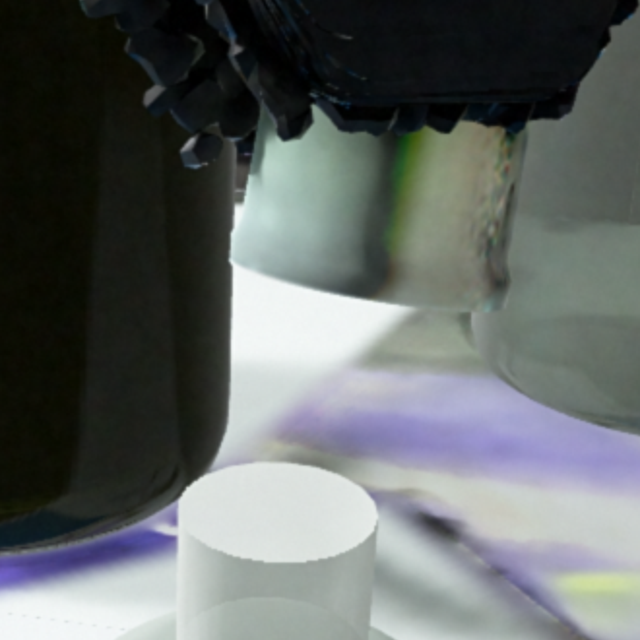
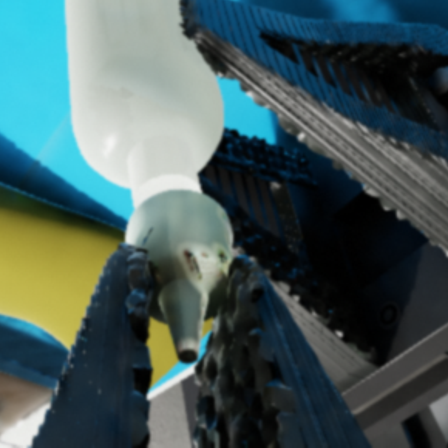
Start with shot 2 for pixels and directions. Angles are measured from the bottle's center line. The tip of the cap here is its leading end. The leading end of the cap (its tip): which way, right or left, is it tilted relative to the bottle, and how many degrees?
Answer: Right, 4°

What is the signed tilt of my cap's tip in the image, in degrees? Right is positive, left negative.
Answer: 4°

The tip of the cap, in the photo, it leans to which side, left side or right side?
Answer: right

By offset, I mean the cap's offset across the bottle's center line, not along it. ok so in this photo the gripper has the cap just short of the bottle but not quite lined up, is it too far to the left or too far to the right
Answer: too far to the right

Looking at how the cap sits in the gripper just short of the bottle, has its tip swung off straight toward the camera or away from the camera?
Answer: Its tip has swung 14° away from the camera.

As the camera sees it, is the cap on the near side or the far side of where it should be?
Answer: the near side
